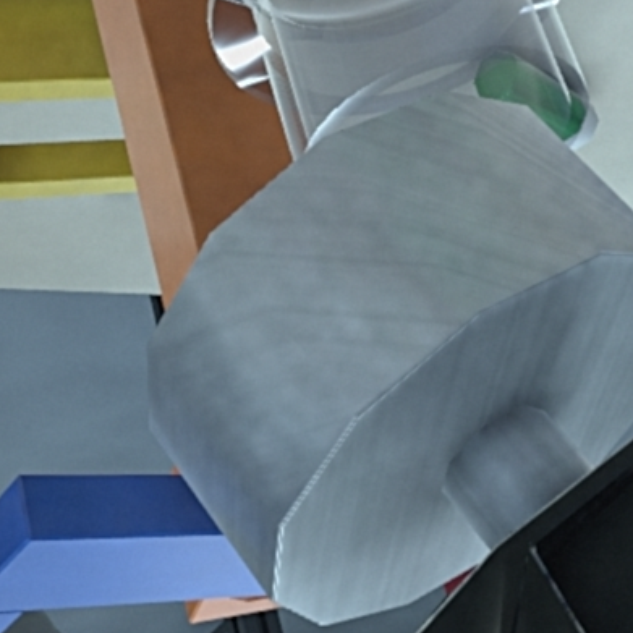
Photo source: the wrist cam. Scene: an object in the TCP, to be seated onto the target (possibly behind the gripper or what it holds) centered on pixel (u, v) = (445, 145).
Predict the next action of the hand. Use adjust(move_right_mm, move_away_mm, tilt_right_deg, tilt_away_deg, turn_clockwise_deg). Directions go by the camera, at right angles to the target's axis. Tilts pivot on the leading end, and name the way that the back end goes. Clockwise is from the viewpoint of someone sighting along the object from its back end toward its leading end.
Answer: adjust(10.5, 0.2, -21, 4, 0)
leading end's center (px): (357, 290)
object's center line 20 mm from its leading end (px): (509, 470)
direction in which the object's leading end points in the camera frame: [-0.58, -0.69, 0.44]
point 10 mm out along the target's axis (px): (481, 246)
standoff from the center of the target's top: 10.4 mm
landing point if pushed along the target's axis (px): (325, 183)
